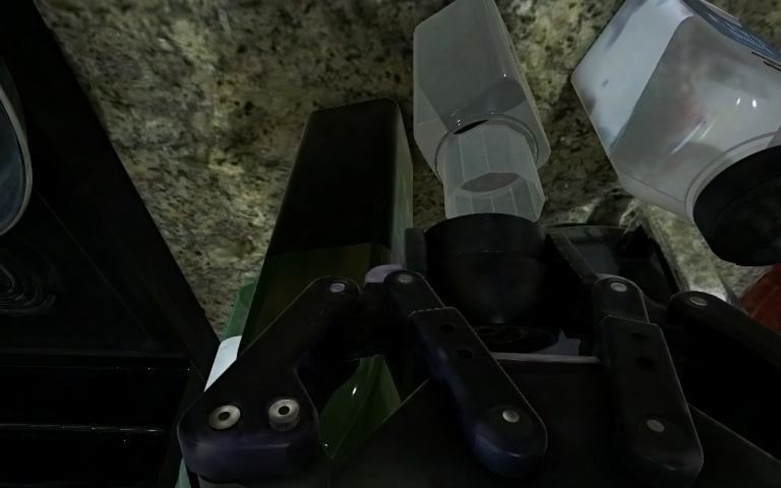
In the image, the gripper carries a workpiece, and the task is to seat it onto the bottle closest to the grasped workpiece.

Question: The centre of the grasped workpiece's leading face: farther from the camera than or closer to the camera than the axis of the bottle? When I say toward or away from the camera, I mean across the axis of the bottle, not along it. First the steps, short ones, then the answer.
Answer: Leading end at (480, 242), bottle at (494, 208)
Gap along the axis ≈ 22.2 mm
Pushed straight on, it lands at (474, 204)
Its miss has a component of 7.2 px closer to the camera
Scale that way ≈ 1.73 px/mm
Offset = 7.2 / 1.73 = 4.2 mm
Answer: Closer

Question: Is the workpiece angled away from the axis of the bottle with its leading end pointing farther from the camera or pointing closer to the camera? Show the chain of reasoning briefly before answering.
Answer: Leading end at (480, 242)
30 mm back along its center line: (485, 318)
If it were straight, that would be at (488, 307)
The difference has a component of 13.6 px farther from the camera
At about 1.61 px/mm, that's 13.6 / 1.61 = 8.4 mm
Its rear end leans asin(8.4 / 30) = 16° that way, so its leading end points closer to the camera
Answer: Closer

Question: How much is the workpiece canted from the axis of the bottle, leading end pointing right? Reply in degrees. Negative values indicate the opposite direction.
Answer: 4

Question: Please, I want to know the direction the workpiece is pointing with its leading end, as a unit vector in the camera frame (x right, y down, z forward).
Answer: [0.02, -0.90, 0.44]

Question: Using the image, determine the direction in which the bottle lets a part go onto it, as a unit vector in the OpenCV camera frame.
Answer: [0.03, -0.74, 0.68]

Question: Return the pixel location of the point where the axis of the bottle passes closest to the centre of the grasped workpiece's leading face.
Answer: (501, 246)
